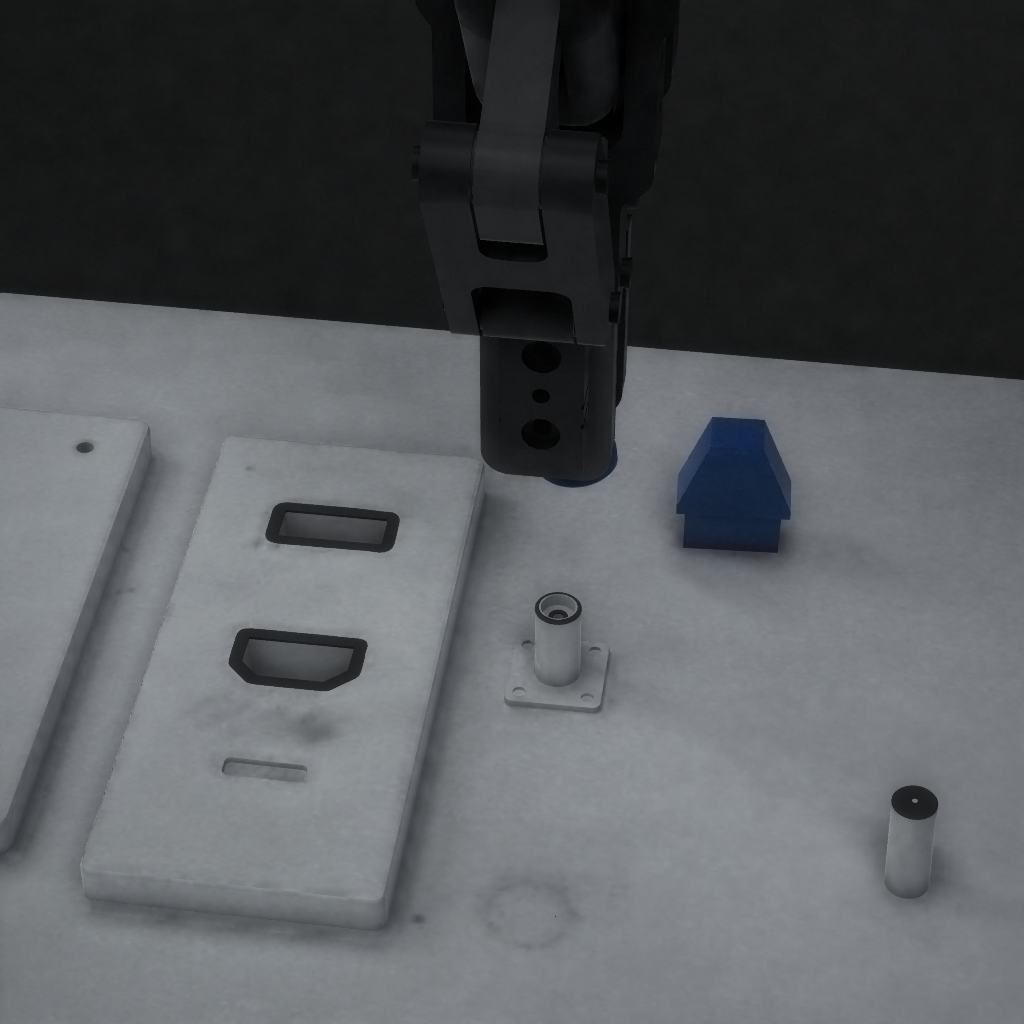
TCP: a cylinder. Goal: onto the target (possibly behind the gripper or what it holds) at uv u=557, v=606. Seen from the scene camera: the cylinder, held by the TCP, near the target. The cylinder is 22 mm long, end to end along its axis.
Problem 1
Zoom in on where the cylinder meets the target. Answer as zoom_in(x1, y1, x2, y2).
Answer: zoom_in(410, 340, 730, 660)
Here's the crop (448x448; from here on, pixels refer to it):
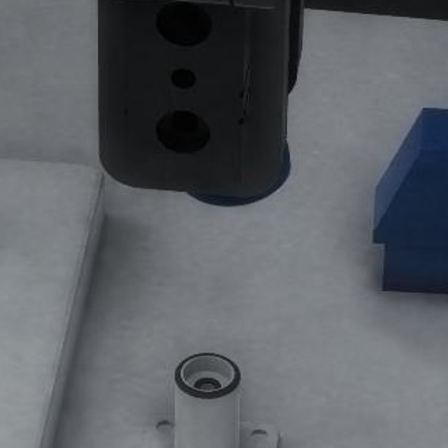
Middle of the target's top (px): (207, 373)
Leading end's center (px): (234, 173)
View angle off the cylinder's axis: 52°
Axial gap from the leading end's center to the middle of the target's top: 26 mm
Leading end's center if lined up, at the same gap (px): (211, 213)
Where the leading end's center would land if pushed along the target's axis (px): (229, 331)
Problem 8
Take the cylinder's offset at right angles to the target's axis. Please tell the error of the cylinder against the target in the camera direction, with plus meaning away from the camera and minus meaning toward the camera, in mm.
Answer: +8 mm
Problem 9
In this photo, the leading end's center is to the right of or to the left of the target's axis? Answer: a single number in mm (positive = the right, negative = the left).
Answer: 3
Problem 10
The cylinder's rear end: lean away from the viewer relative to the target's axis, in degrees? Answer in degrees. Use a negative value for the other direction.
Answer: 1
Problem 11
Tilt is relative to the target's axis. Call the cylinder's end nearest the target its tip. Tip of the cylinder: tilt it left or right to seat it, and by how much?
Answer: Left by 8°
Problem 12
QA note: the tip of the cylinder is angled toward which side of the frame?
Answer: Right
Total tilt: 8°
